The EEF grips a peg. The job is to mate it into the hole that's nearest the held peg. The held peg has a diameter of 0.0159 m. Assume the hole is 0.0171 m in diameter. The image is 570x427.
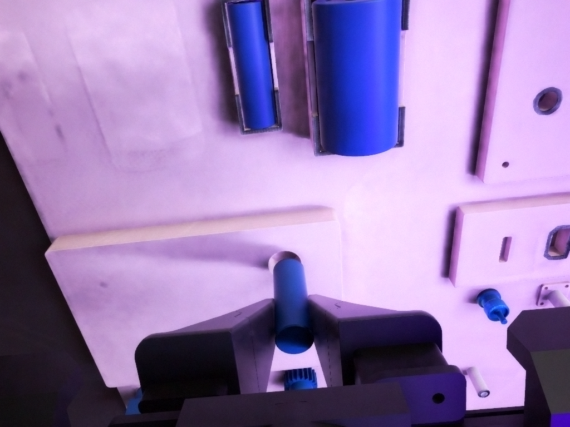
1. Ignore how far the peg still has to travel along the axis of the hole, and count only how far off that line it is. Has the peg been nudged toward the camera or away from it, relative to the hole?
Toward it
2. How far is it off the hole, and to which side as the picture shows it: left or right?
1.8 mm to the right
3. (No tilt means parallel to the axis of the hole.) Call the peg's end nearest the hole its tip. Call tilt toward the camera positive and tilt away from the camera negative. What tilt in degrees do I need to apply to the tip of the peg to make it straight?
+4°
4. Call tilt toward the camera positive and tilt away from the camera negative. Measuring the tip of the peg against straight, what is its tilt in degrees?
-4°
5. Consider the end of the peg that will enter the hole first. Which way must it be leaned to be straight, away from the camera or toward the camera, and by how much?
Toward the camera, 4°
